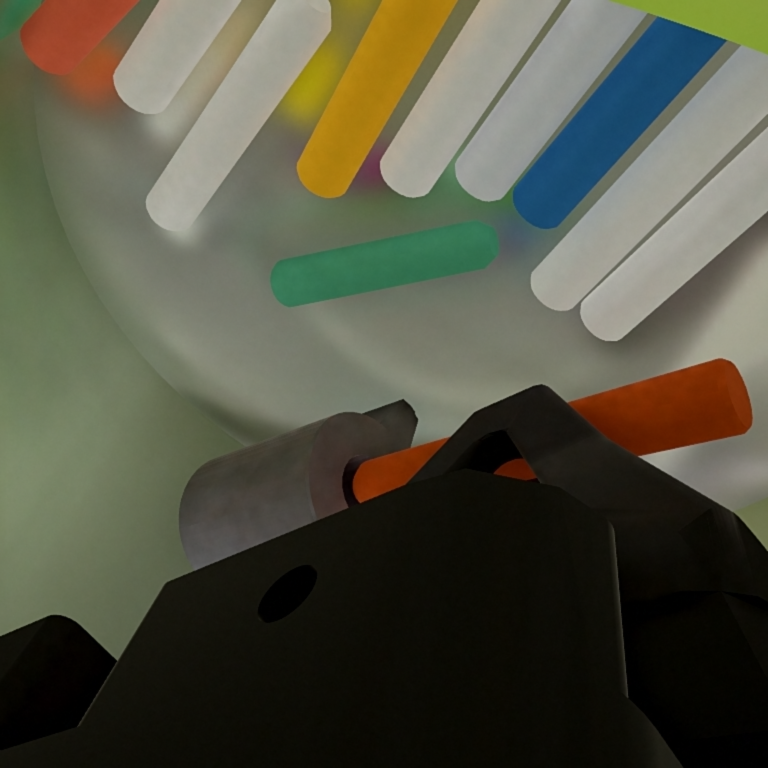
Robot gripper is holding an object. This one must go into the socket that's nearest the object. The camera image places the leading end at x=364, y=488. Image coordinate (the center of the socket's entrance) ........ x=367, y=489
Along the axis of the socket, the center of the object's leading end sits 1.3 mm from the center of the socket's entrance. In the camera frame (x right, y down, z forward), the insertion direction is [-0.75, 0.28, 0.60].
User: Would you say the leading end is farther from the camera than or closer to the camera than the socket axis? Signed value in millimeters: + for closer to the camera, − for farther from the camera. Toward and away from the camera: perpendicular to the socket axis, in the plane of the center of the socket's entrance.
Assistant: +2.2
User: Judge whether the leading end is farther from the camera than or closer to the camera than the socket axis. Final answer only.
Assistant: Closer
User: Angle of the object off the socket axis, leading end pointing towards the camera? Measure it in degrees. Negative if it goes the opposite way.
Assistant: -0.9
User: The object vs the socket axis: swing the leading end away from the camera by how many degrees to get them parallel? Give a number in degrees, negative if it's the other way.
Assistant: -0.9
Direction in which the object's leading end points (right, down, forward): [-0.74, 0.27, 0.61]
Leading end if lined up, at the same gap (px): x=371, y=487
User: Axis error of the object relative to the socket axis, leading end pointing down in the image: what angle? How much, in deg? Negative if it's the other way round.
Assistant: -0.8
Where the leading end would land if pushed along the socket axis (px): x=359, y=489
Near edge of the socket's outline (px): x=343, y=495
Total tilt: 1.3 deg
